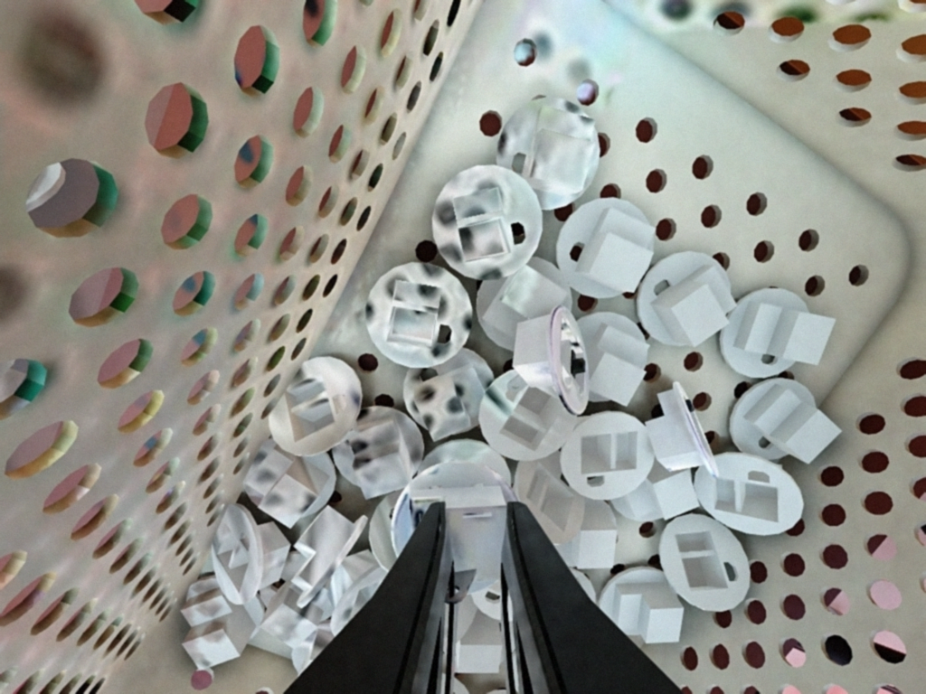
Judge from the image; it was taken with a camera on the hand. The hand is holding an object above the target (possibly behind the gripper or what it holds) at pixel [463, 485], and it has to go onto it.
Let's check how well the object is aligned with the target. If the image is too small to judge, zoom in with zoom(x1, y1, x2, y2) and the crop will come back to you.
zoom(280, 324, 650, 694)
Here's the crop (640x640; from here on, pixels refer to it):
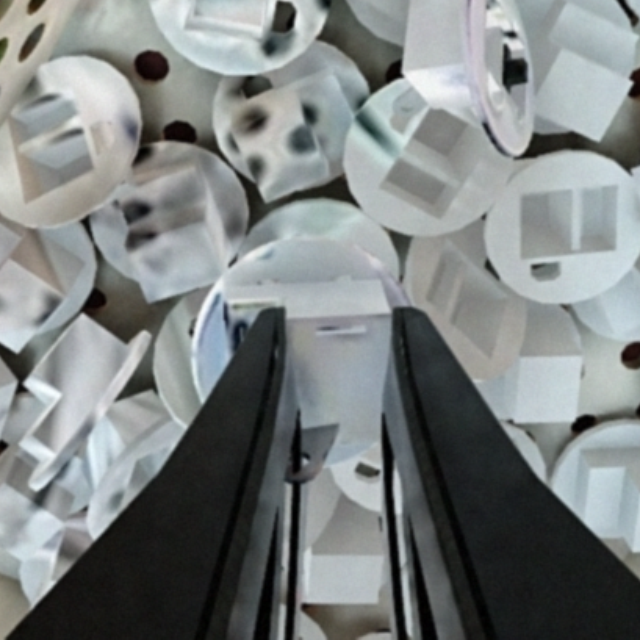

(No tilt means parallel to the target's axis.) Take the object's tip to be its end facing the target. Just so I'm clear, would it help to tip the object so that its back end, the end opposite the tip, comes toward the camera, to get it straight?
No

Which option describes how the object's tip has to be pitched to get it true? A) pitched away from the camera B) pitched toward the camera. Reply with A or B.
B

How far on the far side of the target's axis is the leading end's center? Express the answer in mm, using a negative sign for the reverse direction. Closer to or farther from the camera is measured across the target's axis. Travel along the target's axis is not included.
-10.6
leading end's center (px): (306, 346)
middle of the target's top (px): (317, 278)
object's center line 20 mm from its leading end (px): (313, 412)
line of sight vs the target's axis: 32°
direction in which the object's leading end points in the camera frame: [-0.05, 0.03, 1.00]
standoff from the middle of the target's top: 34.9 mm
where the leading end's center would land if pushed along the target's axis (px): (298, 232)
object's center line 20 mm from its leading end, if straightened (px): (314, 451)
